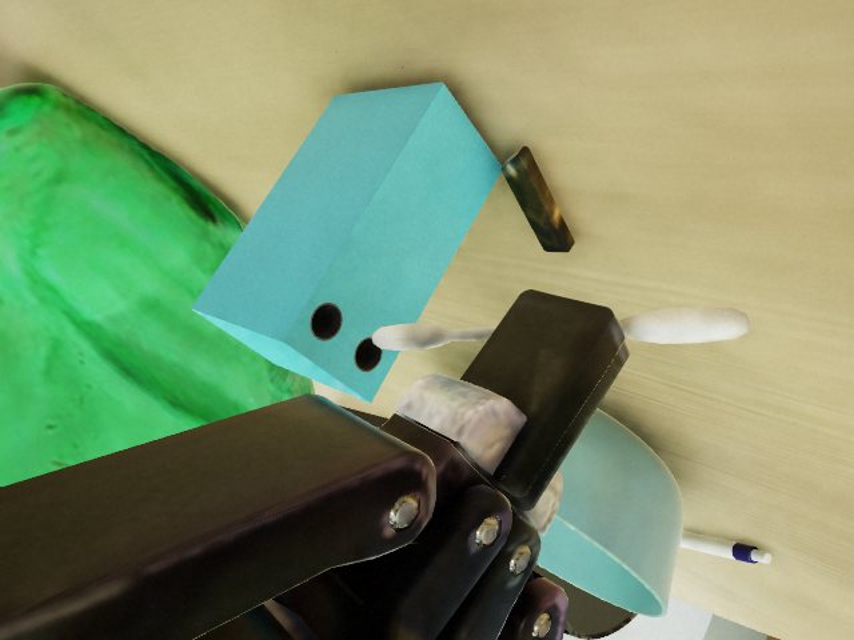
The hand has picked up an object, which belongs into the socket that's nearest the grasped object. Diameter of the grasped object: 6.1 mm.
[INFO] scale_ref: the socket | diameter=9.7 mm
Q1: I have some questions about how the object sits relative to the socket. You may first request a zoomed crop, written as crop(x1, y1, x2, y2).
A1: crop(200, 190, 460, 450)
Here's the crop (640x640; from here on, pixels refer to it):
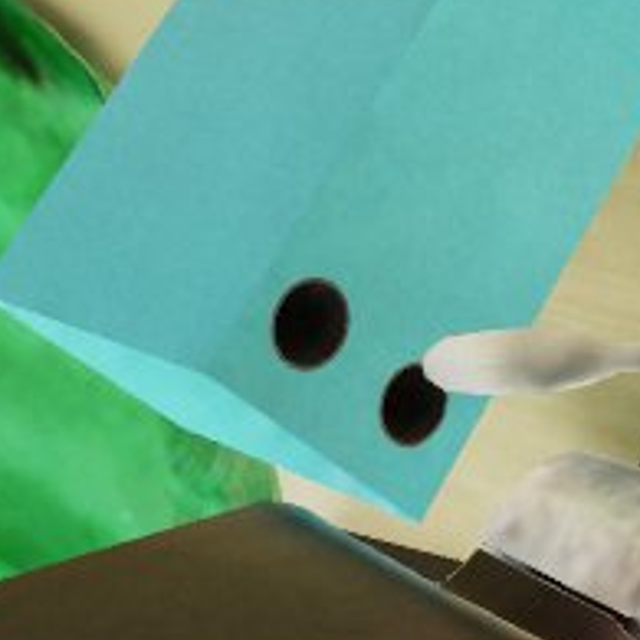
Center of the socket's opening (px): [311, 324]
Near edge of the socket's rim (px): [276, 314]
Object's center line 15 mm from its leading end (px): [552, 360]
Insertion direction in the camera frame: [-0.69, -0.17, 0.70]
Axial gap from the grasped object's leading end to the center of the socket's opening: 28 mm
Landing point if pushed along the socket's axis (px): [267, 316]
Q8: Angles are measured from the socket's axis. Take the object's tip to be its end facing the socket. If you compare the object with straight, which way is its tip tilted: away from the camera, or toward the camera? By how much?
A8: Toward the camera, 5.9 degrees
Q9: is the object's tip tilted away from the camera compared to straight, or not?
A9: no
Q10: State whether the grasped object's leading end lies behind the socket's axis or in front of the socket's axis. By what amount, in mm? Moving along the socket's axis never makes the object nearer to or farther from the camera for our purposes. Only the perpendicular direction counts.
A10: 6 mm in front
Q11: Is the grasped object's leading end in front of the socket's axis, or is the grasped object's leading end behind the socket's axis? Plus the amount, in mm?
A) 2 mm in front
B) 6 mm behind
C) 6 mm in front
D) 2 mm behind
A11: C
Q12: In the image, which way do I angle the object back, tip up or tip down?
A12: Tip up
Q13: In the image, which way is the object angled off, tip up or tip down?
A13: Tip down
